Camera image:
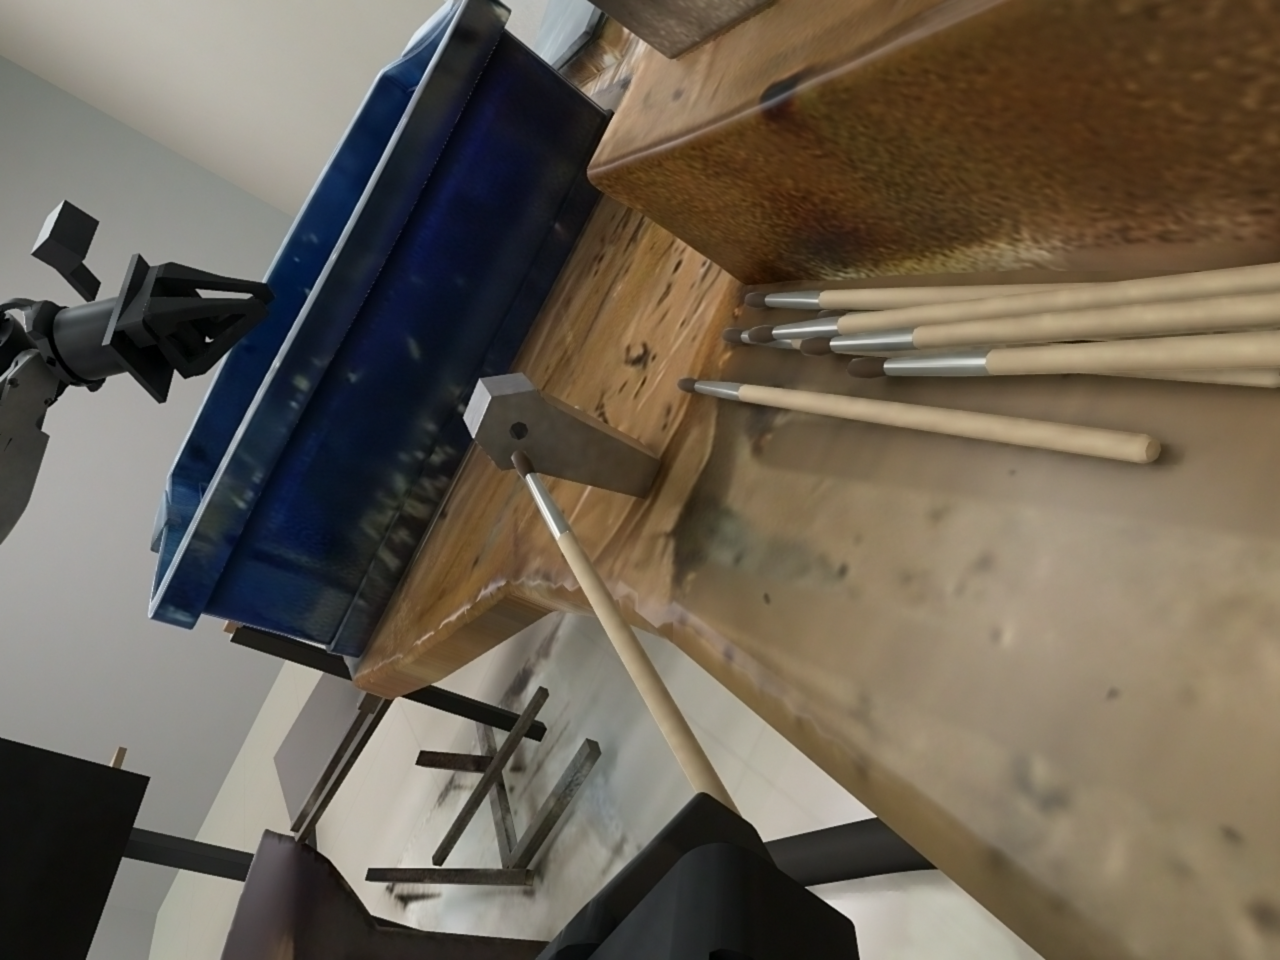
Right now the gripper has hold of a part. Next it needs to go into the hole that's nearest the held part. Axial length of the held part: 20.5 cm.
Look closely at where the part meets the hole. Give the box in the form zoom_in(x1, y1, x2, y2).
zoom_in(450, 410, 550, 510)
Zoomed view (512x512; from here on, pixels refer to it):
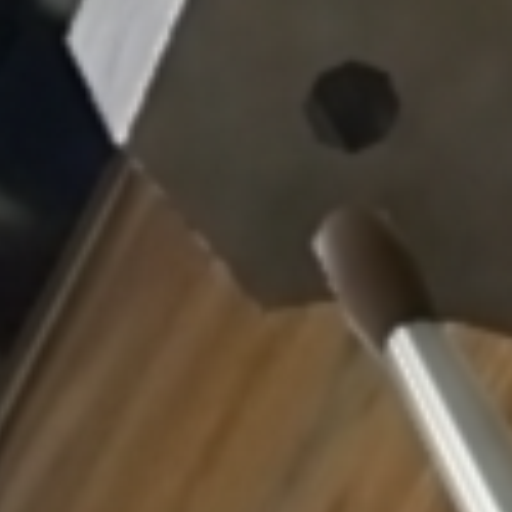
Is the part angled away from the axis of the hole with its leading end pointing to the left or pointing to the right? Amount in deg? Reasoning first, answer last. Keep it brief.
Leading end at (337, 209)
30 mm back along its center line: (475, 449)
If it were straight, that would be at (424, 352)
The difference has a component of 49.8 px to the right
At about 15.94 px/mm, that's 49.8 / 15.94 = 3.1 mm
Its rear end leans asin(3.1 / 30) = 6° that way, so its leading end points to the left
Answer: left, 6°
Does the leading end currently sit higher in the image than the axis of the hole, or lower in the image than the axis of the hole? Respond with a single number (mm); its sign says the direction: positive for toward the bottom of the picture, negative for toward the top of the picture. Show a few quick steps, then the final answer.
Leading end at (337, 209), hole at (352, 106)
Gap along the axis ≈ 15.8 mm
Pushed straight in, it lands at (297, 143)
Its miss has a component of 31.7 px toward the bottom of the picture
Scale that way ≈ 13.47 px/mm
Offset = 31.7 / 13.47 = 2.4 mm
Answer: +2.4
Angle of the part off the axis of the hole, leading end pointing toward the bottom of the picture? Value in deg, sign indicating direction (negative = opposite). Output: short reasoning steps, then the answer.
Leading end at (337, 209)
30 mm back along its center line: (475, 449)
If it were straight, that would be at (424, 352)
The difference has a component of 107.5 px toward the bottom of the picture
At about 15.06 px/mm, that's 107.5 / 15.06 = 7.1 mm
Its rear end leans asin(7.1 / 30) = 14° that way, so its leading end points toward the top of the picture
Answer: -14
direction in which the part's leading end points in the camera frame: [-0.40, -0.53, 0.75]
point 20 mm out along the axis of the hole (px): (406, 188)
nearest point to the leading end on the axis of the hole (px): (394, 170)
